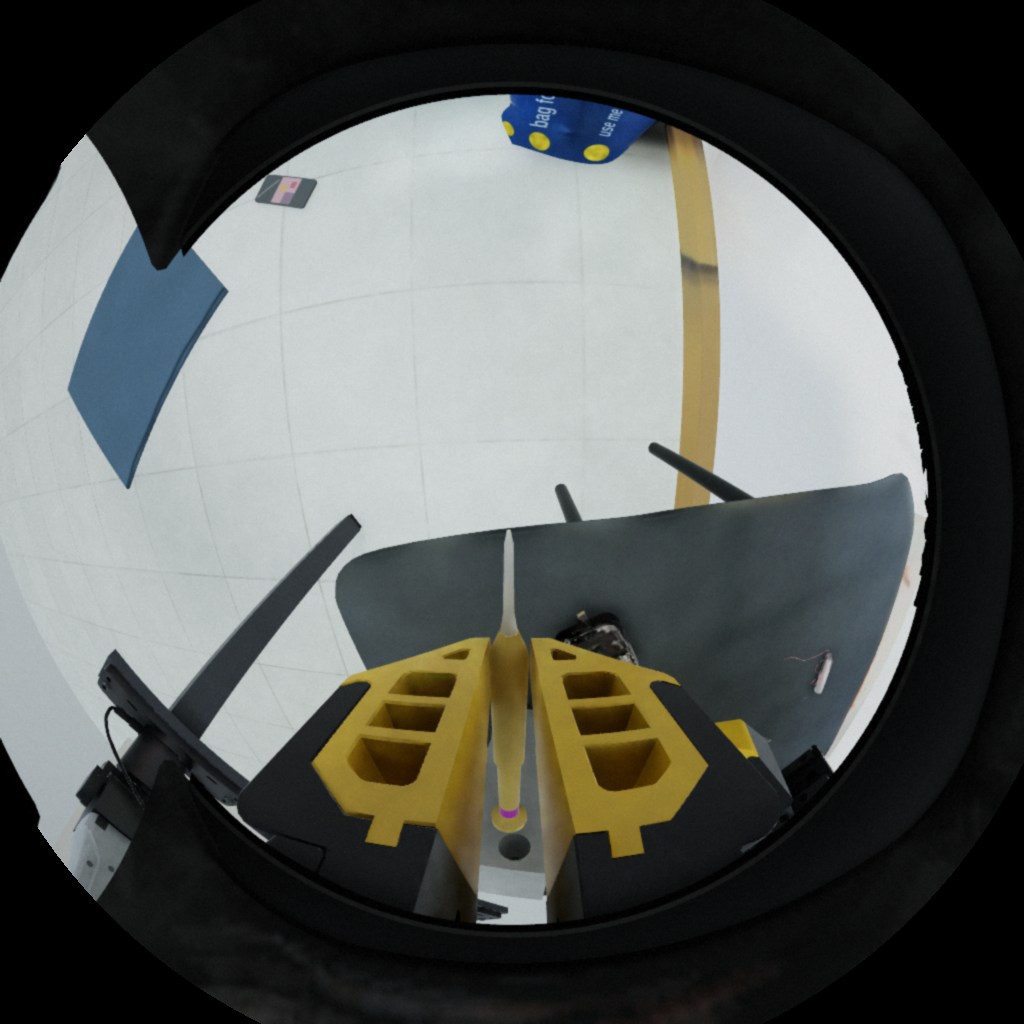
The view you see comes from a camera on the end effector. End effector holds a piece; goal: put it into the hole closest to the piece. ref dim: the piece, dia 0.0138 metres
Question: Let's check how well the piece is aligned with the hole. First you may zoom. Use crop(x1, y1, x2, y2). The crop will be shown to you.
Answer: crop(450, 750, 570, 870)
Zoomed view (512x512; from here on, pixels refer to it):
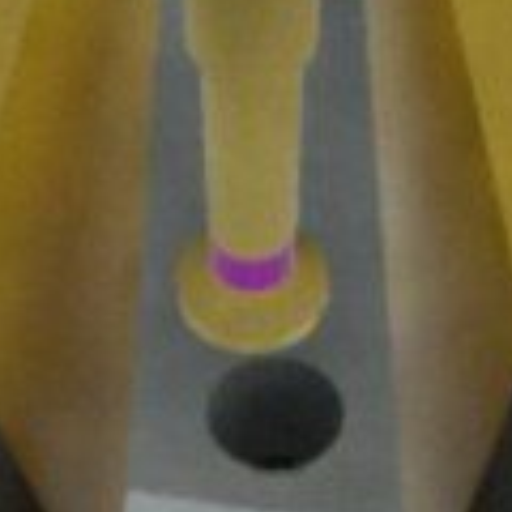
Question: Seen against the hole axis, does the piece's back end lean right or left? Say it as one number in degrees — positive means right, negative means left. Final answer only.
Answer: 1
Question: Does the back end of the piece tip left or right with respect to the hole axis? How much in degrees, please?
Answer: 1 degree right
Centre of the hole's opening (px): (275, 413)
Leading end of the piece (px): (252, 294)
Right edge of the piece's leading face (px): (327, 292)
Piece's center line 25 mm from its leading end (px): (252, 181)
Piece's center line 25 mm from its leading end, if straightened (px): (248, 176)
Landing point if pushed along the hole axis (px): (257, 412)
